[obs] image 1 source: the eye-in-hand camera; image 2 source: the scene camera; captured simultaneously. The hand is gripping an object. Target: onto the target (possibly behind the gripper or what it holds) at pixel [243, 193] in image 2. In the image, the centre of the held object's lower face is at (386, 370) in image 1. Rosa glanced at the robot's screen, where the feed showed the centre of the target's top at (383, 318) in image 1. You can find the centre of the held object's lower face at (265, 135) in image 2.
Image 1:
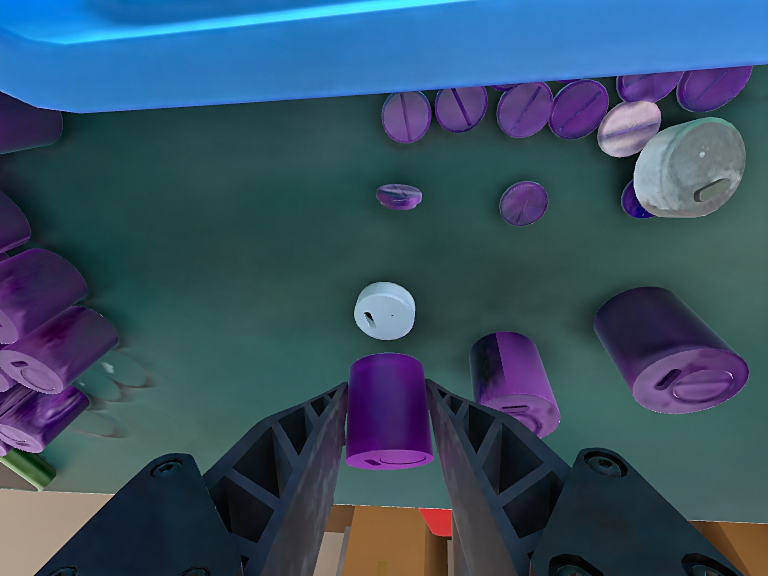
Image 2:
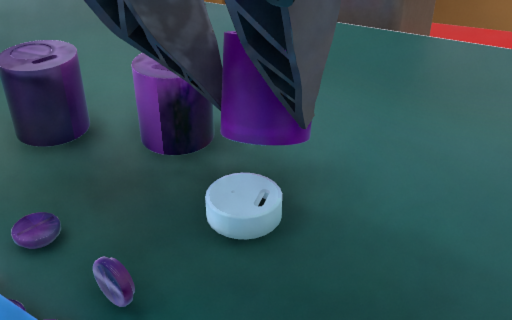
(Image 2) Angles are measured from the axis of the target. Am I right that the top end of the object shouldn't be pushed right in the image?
Yes
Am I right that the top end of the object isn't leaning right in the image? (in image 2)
No
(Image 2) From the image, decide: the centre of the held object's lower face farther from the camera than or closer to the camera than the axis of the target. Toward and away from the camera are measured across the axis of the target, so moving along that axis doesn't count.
Farther
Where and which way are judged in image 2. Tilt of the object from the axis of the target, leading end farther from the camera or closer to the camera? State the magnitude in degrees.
Closer, 19°
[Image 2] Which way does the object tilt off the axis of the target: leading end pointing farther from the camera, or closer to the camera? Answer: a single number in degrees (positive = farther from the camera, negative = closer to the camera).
-19
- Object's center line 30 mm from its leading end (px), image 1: (389, 460)
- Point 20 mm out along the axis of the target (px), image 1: (375, 356)
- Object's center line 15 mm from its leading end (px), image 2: (268, 85)
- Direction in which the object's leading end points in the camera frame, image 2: [-0.05, 0.96, 0.26]
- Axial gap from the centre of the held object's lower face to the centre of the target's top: 12.6 mm
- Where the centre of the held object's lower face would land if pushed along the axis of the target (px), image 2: (264, 169)
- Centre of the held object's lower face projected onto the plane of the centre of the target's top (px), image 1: (390, 346)
